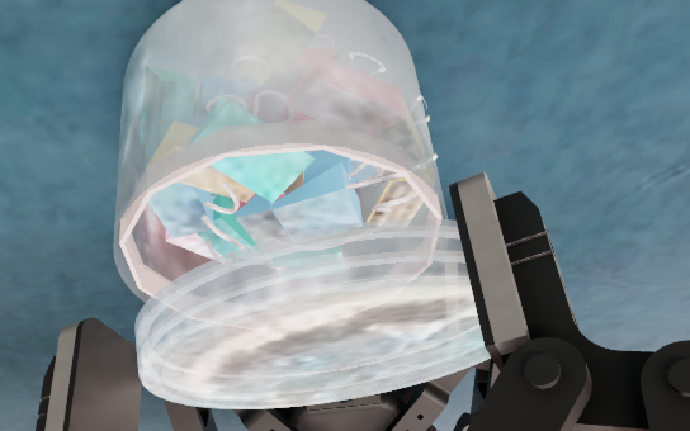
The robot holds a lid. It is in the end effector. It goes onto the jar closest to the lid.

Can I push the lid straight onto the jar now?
No. Tilt the lid's tail end 4° left and 10° to the near side, pivoting on its leading end. Shift the lid 13 mm left and 14 mm to the far side. Then push it straight on.
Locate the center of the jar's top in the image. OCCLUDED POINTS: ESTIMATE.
[283, 254]
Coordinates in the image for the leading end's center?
[335, 311]
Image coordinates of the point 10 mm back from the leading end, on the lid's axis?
[341, 348]
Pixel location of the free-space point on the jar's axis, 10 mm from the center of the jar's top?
[285, 283]
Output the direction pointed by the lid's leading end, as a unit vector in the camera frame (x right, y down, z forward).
[-0.15, -0.93, 0.34]
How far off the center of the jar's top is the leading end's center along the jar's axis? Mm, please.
29 mm
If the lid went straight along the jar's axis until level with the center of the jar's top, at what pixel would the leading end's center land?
[324, 221]
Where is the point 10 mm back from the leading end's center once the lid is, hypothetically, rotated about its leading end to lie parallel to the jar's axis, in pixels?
[339, 346]
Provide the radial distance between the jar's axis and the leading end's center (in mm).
19 mm
